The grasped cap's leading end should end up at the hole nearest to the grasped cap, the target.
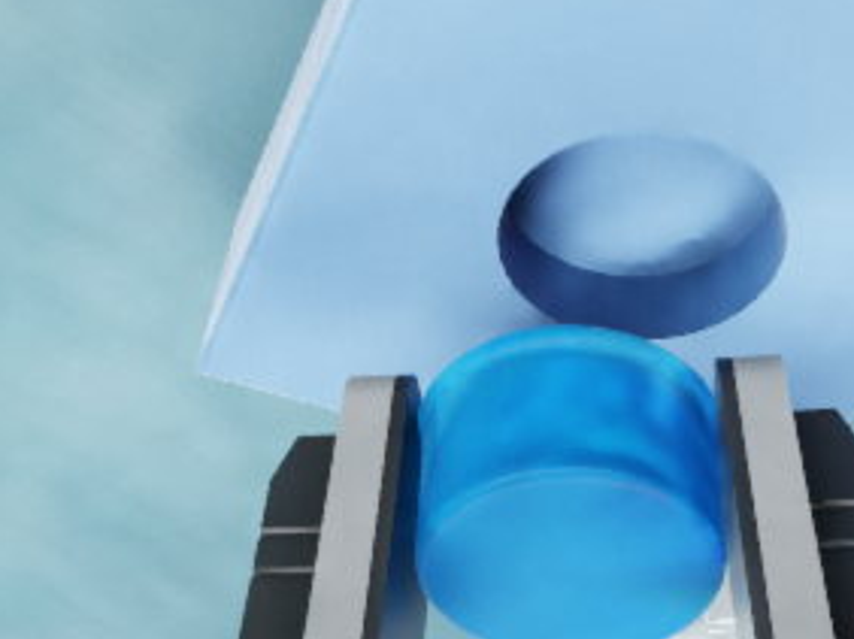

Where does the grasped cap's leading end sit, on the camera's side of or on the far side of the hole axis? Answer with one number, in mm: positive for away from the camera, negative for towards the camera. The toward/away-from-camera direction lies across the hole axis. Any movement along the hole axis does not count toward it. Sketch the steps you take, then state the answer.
Leading end at (569, 427), hole at (642, 241)
Gap along the axis ≈ 20.8 mm
Pushed straight in, it lands at (568, 283)
Its miss has a component of 39.3 px away from the camera
Scale that way ≈ 6.03 px/mm
Offset = 39.3 / 6.03 = 6.5 mm
So: 6.5
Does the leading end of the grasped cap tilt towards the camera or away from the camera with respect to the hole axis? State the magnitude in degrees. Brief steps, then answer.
Leading end at (569, 427)
10 mm back along its center line: (570, 508)
If it were straight, that would be at (569, 509)
The difference has a component of 1.3 px towards the camera
At about 6.07 px/mm, that's 1.3 / 6.07 = 0.2 mm
Its rear end leans asin(0.2 / 10) = 1° that way, so its leading end points away from the camera
So: Away, 1°
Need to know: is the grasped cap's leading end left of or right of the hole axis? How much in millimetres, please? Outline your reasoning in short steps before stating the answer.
Leading end at (569, 427), hole at (642, 241)
Gap along the axis ≈ 20.8 mm
Pushed straight in, it lands at (568, 283)
Its miss has a component of 75.3 px left
Scale that way ≈ 8.46 px/mm
Offset = 75.3 / 8.46 = 8.9 mm
So: Left, 8.9 mm
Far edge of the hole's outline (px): (643, 341)
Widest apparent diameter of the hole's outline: 290 px
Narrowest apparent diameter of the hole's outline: 208 px
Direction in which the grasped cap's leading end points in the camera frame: [-0.01, -0.54, 0.84]
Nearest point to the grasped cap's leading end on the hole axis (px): (652, 384)
